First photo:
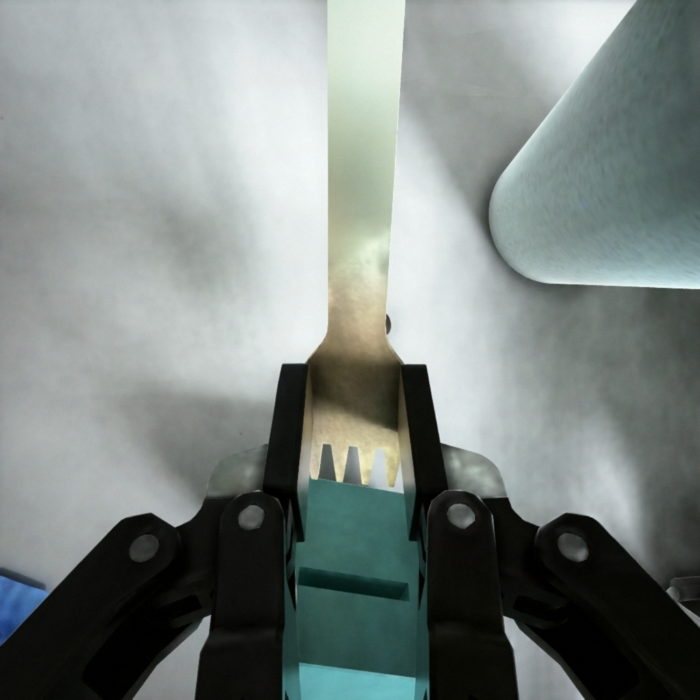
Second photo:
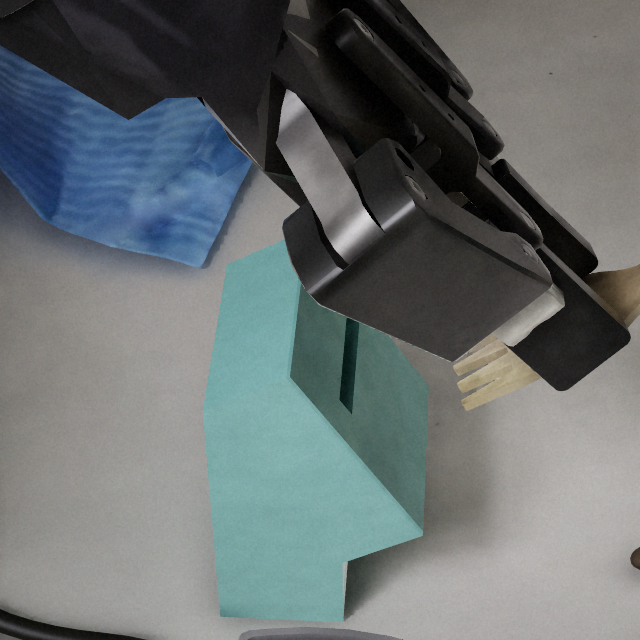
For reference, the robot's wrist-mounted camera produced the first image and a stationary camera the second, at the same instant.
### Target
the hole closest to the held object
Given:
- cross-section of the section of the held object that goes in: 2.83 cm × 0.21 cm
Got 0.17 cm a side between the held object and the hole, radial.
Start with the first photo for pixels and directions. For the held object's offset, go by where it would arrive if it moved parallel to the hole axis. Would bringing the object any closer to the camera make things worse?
No
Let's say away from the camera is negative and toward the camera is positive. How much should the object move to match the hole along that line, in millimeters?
+19.8 mm
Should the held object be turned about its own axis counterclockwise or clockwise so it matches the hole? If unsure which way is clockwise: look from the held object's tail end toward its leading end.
Counterclockwise
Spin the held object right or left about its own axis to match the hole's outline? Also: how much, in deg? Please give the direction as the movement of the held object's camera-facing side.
7° right
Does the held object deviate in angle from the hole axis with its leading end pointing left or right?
Right
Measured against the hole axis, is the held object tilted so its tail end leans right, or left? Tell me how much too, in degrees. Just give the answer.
13° left
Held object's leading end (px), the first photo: [352, 480]
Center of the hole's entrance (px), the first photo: [354, 584]
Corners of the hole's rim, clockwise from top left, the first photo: [299, 566], [408, 583], [409, 601], [297, 584]
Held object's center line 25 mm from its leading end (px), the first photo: [354, 413]
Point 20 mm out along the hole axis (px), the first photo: [372, 539]
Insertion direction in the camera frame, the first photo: [-0.23, 0.82, 0.52]
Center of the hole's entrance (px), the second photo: [349, 358]
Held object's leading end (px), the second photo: [457, 379]
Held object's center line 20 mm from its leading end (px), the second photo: [531, 341]
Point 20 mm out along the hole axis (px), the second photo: [423, 329]
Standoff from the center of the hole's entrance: 16.6 mm
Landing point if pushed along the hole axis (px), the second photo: [397, 402]
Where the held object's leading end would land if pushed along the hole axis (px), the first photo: [340, 517]
